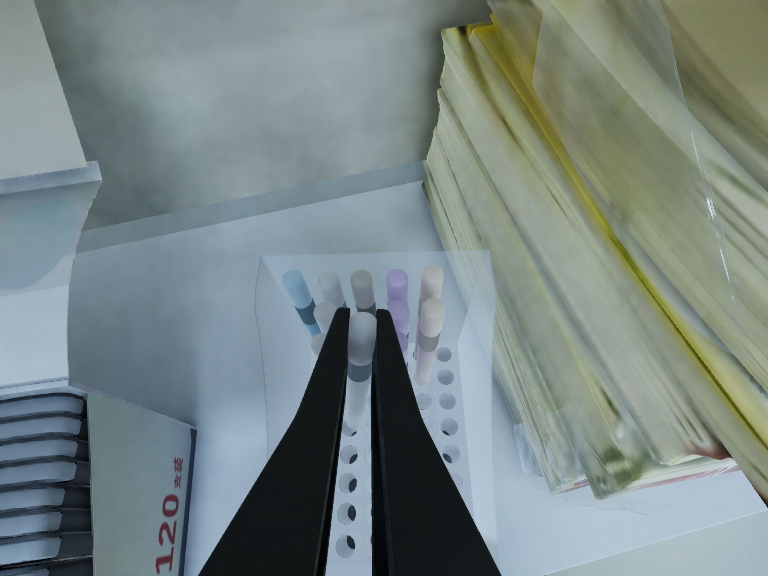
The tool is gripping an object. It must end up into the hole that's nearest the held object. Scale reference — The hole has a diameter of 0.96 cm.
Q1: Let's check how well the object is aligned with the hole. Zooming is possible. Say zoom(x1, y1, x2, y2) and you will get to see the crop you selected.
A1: zoom(290, 350, 390, 450)
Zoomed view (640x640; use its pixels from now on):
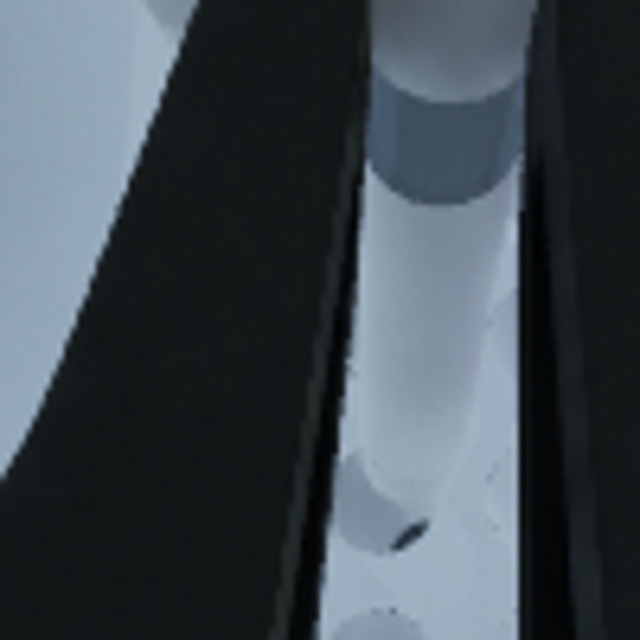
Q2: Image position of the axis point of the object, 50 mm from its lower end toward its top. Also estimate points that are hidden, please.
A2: (423, 327)
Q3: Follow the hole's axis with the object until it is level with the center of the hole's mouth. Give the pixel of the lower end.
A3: (414, 460)
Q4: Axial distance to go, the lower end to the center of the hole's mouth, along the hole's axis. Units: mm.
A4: Can't tell exactly when looking along the axis: about 0 to 7 mm. A side view would help.
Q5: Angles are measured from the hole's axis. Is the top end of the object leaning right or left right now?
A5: Right
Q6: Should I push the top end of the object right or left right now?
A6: Left
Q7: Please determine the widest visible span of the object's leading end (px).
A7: 104 px
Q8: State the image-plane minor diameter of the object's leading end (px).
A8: 98 px
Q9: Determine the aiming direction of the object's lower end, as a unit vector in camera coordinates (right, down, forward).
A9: [-0.08, 0.47, 0.88]
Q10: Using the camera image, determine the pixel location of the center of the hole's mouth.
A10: (382, 495)
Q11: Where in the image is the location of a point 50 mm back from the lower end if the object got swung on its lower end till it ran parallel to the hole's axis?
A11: (333, 321)
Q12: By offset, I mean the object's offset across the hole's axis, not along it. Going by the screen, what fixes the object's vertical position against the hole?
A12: Bring it lower
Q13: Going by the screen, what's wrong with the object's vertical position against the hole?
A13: It's high
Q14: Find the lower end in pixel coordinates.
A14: (412, 456)
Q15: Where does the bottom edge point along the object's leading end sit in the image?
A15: (410, 508)
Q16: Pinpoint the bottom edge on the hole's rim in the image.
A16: (379, 555)
